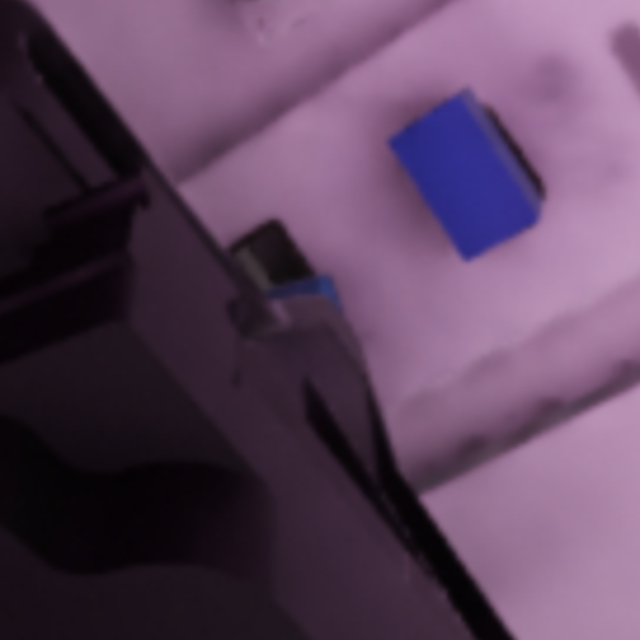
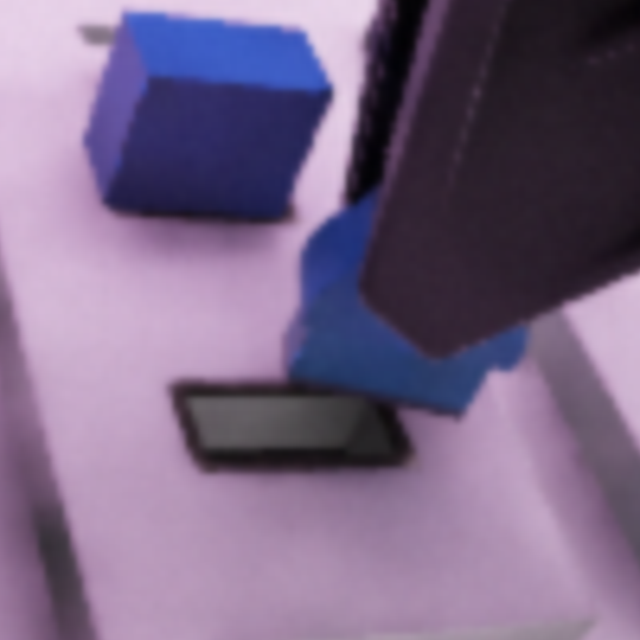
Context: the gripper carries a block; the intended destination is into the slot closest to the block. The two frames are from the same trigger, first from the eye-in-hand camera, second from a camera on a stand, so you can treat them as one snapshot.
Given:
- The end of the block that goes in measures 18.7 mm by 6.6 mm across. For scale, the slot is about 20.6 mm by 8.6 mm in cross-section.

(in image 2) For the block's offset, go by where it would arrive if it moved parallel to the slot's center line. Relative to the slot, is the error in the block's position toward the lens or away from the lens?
Away from the lens
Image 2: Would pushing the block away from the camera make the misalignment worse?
Yes
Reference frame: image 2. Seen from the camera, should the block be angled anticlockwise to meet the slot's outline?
Yes
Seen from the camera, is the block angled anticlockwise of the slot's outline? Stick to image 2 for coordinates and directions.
No
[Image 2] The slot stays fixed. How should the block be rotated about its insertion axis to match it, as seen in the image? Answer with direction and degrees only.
counterclockwise 15 degrees
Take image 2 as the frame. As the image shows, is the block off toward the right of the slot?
Yes
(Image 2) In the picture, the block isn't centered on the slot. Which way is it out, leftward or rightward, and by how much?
Rightward, 4.8 mm
